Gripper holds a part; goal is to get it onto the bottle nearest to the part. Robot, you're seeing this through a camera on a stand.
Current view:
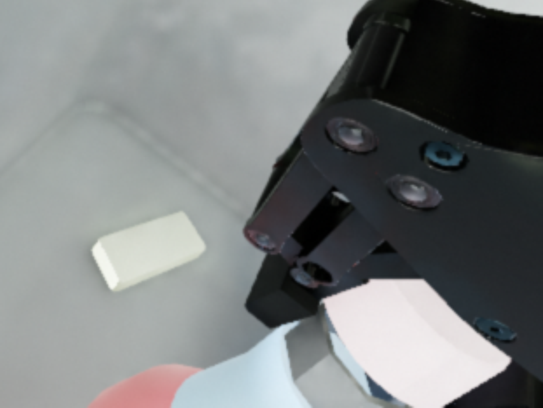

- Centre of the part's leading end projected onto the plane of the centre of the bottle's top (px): (355, 343)
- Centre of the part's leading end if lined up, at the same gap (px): (397, 325)
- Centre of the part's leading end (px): (383, 322)
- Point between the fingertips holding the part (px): (350, 333)
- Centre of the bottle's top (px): (368, 347)
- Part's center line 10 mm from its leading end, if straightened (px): (417, 296)

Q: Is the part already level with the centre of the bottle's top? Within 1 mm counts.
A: No

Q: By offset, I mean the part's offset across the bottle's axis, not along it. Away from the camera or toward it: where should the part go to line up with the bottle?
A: Away from it

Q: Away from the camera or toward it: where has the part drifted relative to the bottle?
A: Toward it
